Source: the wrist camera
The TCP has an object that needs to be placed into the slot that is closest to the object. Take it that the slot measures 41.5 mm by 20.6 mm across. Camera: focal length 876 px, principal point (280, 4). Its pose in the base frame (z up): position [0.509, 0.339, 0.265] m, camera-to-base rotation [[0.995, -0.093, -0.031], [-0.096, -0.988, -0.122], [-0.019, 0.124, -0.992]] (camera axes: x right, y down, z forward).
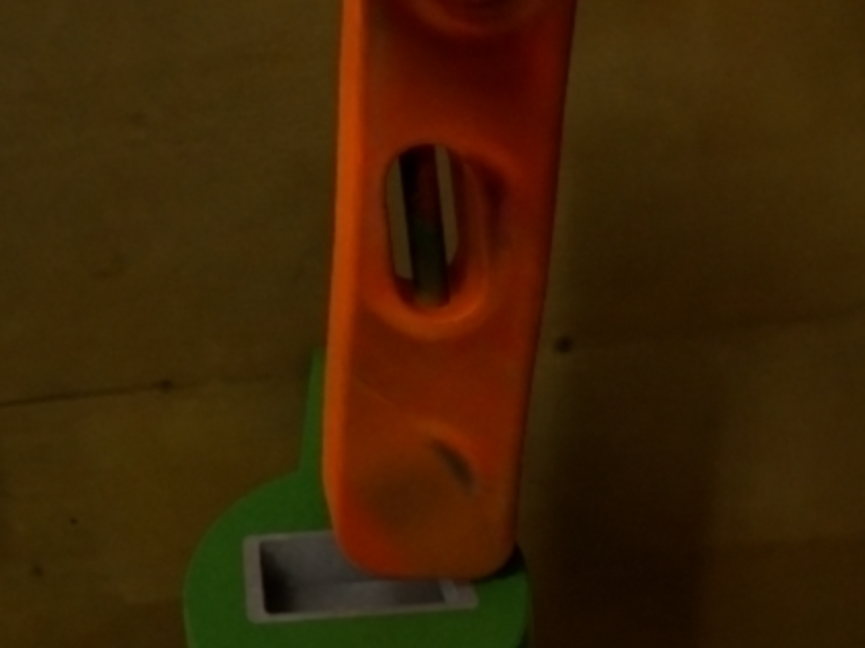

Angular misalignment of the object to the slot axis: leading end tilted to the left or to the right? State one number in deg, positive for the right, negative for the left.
-8
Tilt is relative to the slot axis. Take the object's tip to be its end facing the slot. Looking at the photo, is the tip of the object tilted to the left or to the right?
To the left.
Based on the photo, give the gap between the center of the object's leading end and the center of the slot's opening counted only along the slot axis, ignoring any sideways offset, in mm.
2.2
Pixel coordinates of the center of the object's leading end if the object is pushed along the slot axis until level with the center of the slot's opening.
(412, 559)
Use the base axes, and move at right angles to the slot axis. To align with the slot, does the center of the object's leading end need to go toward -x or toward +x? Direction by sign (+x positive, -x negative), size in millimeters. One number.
-12.8
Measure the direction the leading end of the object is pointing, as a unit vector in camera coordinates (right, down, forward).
[-0.05, 0.99, 0.17]
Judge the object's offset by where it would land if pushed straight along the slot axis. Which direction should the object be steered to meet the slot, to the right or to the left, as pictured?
It should be steered to the left.
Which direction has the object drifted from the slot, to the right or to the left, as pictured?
It has drifted to the right.
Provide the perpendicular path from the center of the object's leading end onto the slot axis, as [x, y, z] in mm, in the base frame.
[-12.8, 0.0, 1.6]
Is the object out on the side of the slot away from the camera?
Yes
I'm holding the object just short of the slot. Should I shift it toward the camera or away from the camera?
I should shift it toward the camera.
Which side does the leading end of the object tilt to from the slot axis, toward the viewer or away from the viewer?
Away
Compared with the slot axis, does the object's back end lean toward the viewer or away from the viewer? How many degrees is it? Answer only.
2° toward
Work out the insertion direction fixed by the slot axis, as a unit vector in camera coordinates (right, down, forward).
[0.10, 0.99, 0.12]
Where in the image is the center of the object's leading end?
(411, 549)
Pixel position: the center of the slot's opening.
(353, 569)
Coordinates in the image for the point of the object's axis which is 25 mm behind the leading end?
(420, 444)
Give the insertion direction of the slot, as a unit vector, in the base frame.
[0.00, -1.00, 0.00]
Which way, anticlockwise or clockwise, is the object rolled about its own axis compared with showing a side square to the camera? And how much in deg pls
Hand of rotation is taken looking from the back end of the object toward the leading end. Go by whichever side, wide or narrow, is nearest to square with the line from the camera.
12° anticlockwise
